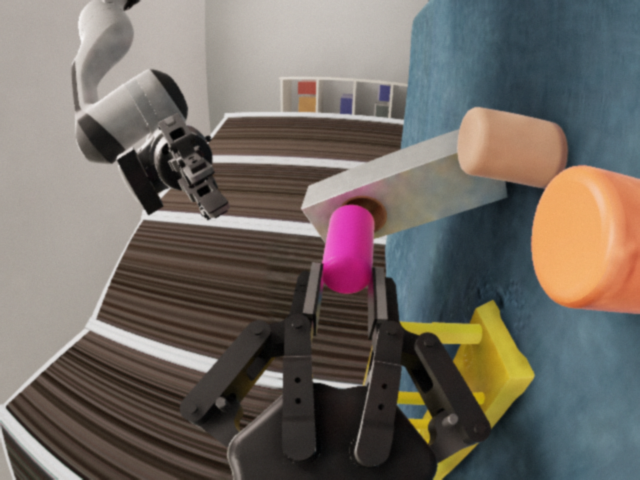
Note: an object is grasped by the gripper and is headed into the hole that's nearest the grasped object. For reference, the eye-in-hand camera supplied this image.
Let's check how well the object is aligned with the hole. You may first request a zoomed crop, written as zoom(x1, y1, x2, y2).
zoom(260, 150, 430, 320)
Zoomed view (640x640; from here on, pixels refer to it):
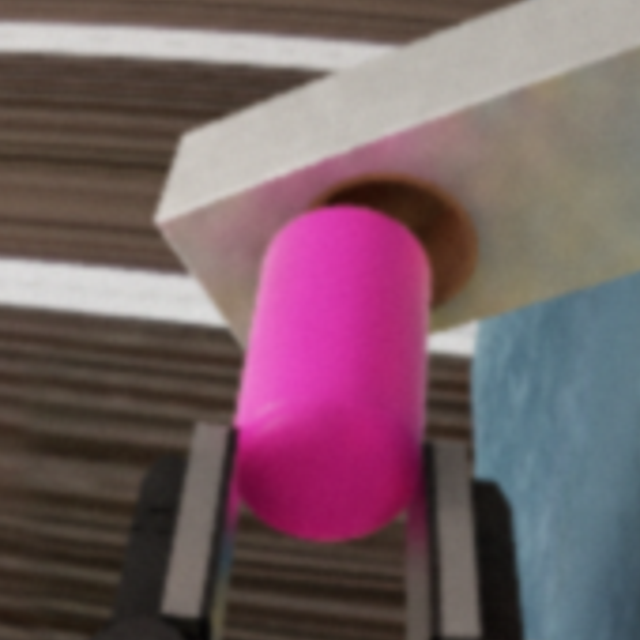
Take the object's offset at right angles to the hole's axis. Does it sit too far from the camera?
No.
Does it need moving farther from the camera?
Yes.
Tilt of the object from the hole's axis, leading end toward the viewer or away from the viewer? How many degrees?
4.0° away
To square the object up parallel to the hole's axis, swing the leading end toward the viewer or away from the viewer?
Toward
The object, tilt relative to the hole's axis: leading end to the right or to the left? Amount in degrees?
0.8° left
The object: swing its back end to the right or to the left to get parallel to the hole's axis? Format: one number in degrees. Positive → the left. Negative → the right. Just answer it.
0.8
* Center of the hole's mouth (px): [385, 250]
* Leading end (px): [346, 277]
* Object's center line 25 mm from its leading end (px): [339, 360]
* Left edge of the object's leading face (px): [262, 271]
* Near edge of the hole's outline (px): [391, 180]
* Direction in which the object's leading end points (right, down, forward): [0.13, -0.61, 0.78]
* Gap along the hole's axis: 11 mm
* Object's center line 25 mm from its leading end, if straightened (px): [337, 368]
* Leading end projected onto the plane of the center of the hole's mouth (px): [349, 241]
